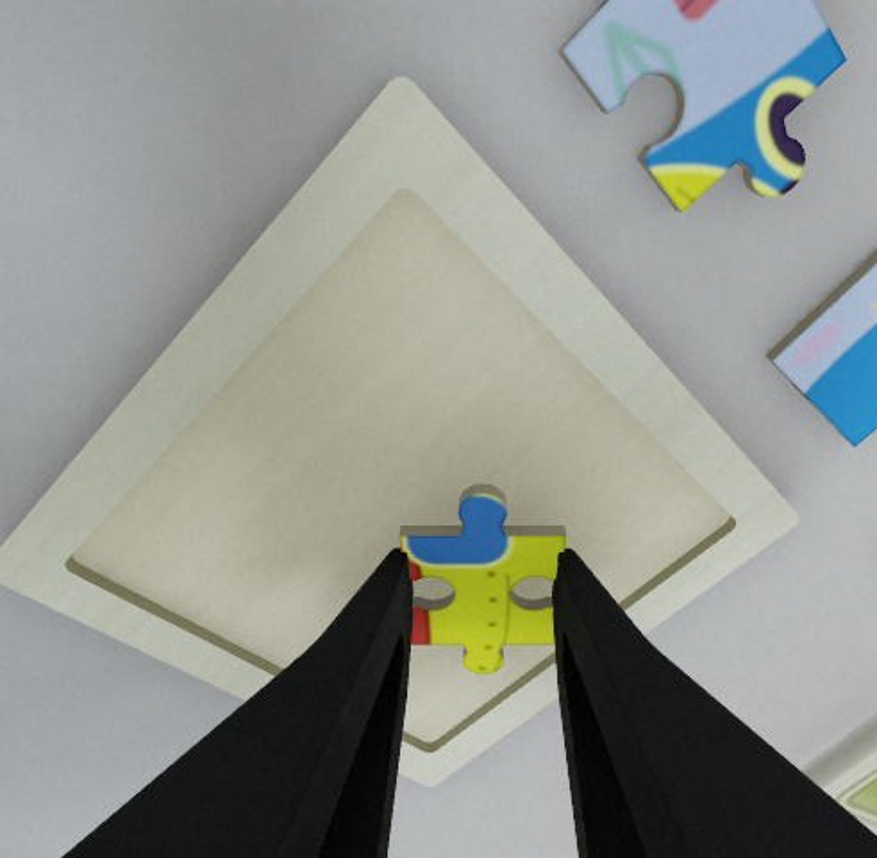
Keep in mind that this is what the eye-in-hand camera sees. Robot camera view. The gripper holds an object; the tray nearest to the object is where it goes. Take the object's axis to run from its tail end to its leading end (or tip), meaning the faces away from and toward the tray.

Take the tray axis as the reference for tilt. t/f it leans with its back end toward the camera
false
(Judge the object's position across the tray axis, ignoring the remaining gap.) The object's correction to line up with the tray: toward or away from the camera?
Toward
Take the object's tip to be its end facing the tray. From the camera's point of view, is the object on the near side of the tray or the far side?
The far side.
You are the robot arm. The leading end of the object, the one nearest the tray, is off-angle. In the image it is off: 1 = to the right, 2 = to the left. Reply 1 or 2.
1
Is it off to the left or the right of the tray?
right
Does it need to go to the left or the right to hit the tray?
left
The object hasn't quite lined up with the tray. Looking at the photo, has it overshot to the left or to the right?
It has overshot to the right.
